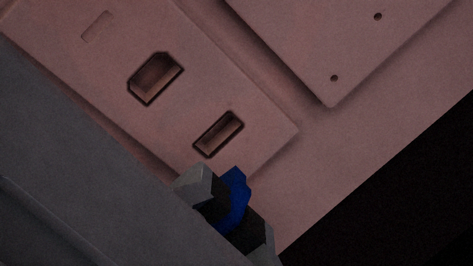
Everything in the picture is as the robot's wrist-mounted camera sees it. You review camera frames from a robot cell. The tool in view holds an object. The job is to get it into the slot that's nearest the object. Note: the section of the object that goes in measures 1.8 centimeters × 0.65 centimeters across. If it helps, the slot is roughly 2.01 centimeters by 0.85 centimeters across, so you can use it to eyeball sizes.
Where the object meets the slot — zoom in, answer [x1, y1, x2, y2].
[100, 80, 280, 260]
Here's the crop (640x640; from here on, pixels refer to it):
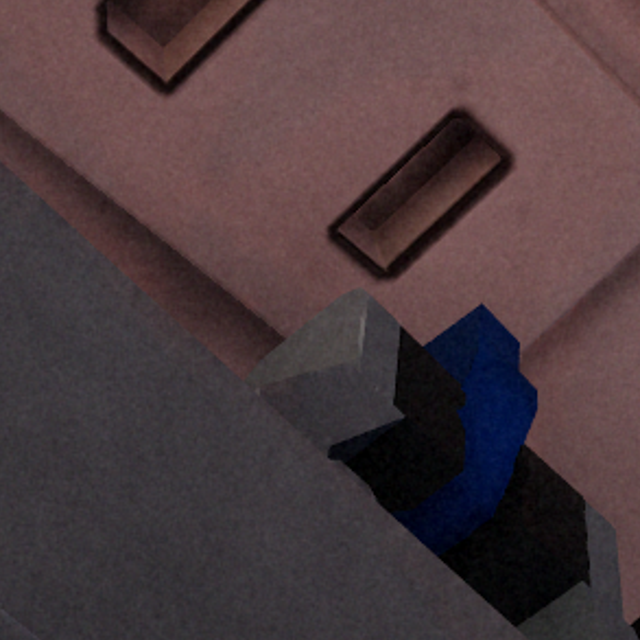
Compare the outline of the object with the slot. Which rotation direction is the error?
Clockwise
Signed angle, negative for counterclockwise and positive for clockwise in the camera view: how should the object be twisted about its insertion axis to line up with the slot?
-2°
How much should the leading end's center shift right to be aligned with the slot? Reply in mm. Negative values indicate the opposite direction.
4
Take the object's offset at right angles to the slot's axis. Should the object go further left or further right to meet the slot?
right
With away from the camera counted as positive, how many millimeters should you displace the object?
-6 mm
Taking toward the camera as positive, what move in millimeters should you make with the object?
6 mm
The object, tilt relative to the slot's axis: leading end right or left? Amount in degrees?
13 degrees right
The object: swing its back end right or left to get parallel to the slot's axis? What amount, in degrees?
13 degrees right
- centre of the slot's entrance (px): (420, 196)
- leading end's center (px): (438, 368)
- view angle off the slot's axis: 28 degrees
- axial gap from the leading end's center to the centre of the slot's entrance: 27 mm
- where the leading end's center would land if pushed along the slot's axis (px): (401, 249)
